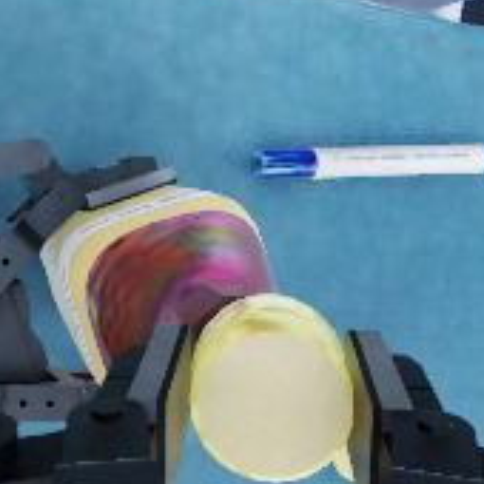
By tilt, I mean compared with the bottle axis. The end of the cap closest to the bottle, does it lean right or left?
It leans right.

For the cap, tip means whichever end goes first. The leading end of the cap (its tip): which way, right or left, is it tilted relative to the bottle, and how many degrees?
Right, 21°

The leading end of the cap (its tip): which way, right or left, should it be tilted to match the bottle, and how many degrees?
Left, 21°
